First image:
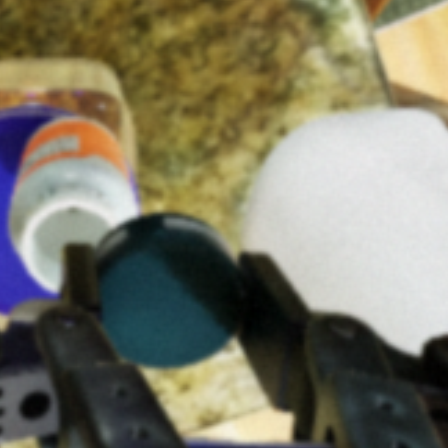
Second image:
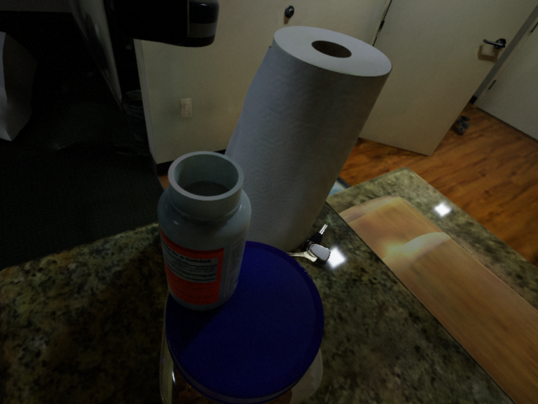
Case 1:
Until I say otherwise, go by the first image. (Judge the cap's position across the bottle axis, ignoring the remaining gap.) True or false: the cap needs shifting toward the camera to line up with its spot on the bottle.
False

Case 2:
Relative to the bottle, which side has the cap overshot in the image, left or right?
Right

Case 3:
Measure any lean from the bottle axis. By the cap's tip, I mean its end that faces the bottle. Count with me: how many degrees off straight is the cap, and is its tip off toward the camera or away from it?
7.7 degrees, toward the camera.

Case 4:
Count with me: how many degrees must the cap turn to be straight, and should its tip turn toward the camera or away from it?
7.7 degrees, away from the camera.
